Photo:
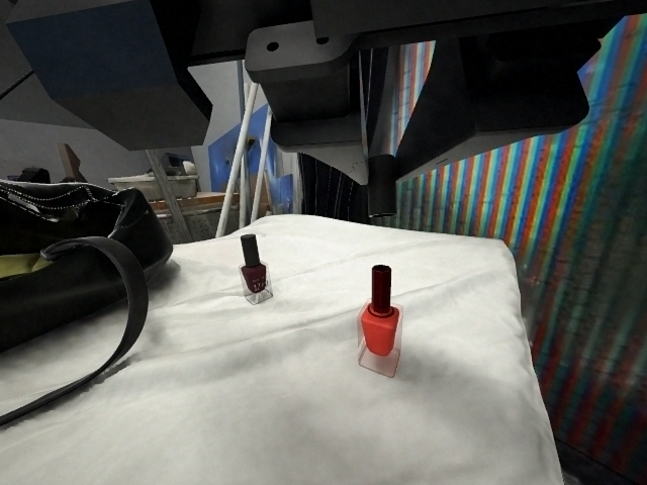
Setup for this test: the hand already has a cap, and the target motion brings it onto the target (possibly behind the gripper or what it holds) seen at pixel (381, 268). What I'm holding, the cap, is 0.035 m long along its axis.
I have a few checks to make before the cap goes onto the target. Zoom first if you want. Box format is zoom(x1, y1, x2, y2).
zoom(280, 130, 440, 290)
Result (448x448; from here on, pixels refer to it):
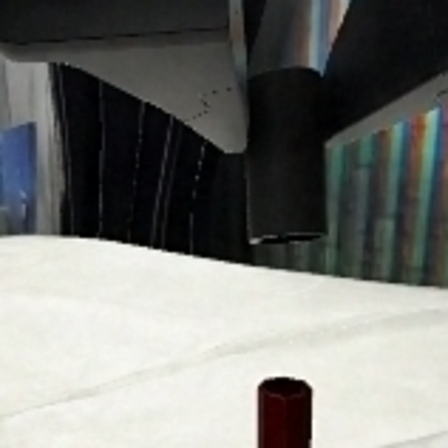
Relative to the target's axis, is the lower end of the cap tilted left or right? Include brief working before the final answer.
Lower end at [288, 239]
30 mm back along its center line: [282, 102]
If it were straight, that would be at [291, 93]
The difference has a component of 8.8 px left
At about 4.93 px/mm, that's 8.8 / 4.93 = 1.8 mm
Its rear end leans asin(1.8 / 30) = 3° that way, so its lower end points right
Answer: right
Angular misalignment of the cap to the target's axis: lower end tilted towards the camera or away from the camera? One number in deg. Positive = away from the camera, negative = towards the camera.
-17
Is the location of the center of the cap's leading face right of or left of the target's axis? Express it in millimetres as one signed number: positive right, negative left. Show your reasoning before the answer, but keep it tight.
Lower end at [288, 239], target at [284, 387]
Gap along the axis ≈ 35.1 mm
Pushed straight on, it lands at [285, 386]
Its miss has a component of 0.7 px right
Scale that way ≈ 4.4 px/mm
Offset = 0.7 / 4.4 = 0.2 mm
Answer: 0.2
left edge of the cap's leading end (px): [249, 242]
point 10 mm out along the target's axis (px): [285, 347]
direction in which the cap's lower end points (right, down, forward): [0.04, 1.00, 0.00]
